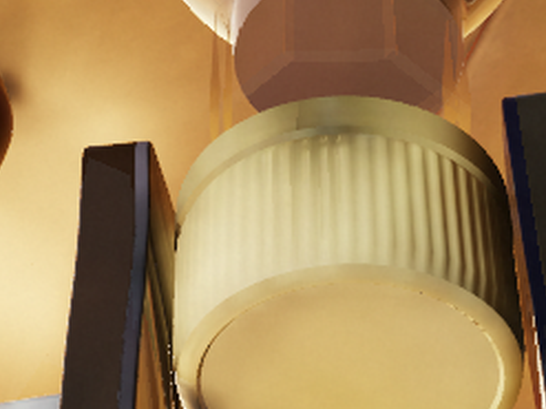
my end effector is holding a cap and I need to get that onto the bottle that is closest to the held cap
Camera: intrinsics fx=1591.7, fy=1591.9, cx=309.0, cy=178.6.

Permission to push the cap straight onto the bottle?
Not yet. Shift the cap 2.8 mm to the near side. Then slide it straight on.
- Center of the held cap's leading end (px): [342, 222]
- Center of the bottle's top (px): [341, 149]
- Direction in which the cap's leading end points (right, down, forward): [0.00, -0.70, 0.72]
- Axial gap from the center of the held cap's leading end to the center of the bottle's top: 7.5 mm
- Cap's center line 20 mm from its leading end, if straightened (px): [346, 380]
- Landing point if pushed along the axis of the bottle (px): [341, 170]
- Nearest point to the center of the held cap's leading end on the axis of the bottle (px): [342, 201]
